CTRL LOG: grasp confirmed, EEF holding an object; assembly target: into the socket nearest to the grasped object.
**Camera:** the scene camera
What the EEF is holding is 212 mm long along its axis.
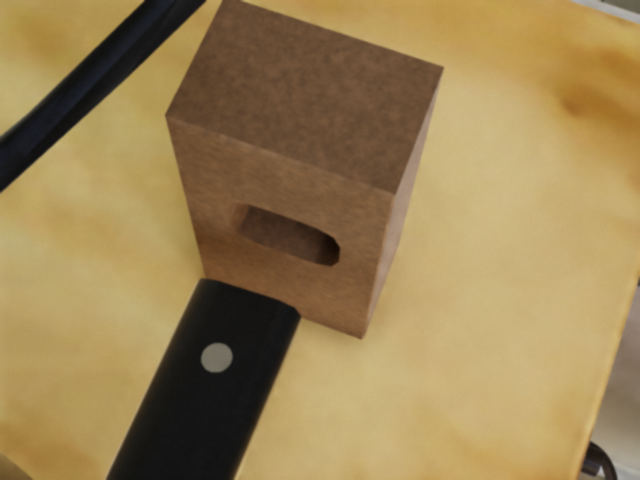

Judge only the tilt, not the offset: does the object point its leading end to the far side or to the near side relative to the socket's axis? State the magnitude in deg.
far side, 1 degree

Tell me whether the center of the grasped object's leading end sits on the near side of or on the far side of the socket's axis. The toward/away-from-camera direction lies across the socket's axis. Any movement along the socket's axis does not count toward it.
far side
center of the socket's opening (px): (283, 235)
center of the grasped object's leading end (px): (250, 302)
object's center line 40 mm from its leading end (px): (182, 460)
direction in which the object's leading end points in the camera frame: [0.35, -0.86, 0.38]
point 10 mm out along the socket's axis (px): (267, 272)
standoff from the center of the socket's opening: 0.016 m
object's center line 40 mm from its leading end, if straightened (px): (182, 460)
